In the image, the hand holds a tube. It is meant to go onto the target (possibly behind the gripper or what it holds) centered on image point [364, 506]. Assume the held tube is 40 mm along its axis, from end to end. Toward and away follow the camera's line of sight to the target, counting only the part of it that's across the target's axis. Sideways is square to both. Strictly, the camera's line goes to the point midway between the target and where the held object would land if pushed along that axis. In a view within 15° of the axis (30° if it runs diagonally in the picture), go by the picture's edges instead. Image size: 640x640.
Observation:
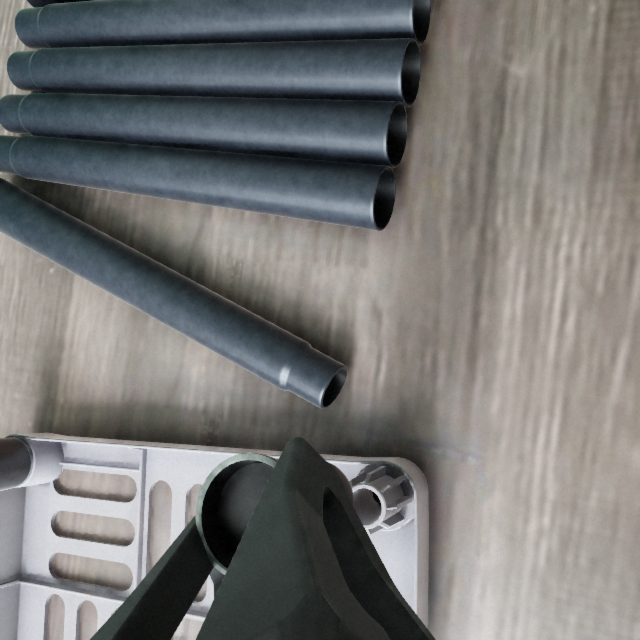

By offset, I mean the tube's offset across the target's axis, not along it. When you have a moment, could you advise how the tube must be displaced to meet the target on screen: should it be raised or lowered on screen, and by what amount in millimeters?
Lowered, 7.8 mm
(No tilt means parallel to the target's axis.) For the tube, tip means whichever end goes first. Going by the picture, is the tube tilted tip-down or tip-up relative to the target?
tip-down
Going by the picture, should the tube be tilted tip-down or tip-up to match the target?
tip-up
